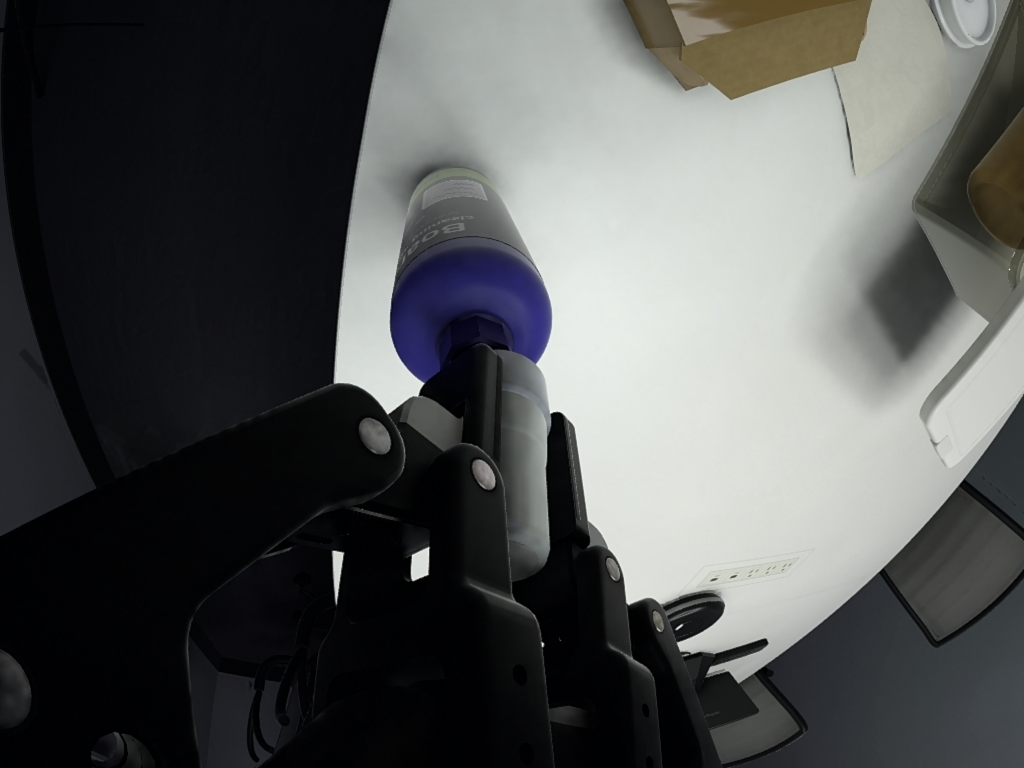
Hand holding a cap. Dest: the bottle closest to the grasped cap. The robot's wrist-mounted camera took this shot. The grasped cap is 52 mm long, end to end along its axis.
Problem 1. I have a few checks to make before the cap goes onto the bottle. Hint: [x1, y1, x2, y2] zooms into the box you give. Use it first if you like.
[410, 290, 590, 470]
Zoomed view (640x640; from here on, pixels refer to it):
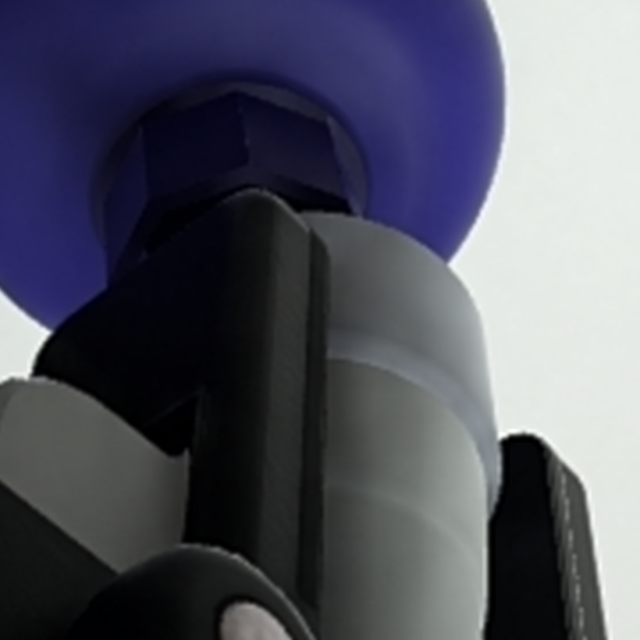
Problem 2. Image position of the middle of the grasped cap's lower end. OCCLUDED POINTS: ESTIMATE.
(312, 354)
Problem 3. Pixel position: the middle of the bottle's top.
(244, 281)
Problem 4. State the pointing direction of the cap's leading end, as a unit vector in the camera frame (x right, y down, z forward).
[-0.02, -0.59, 0.80]
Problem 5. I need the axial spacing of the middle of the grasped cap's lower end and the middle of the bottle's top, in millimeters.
3.8 mm
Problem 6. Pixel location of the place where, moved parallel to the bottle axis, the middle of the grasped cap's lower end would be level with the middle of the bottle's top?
(306, 323)
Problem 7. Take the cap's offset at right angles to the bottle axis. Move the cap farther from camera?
No
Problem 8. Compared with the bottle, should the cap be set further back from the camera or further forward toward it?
Further forward
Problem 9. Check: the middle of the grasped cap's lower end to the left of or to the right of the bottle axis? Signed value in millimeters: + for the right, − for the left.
3.9
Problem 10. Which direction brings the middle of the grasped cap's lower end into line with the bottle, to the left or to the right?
left
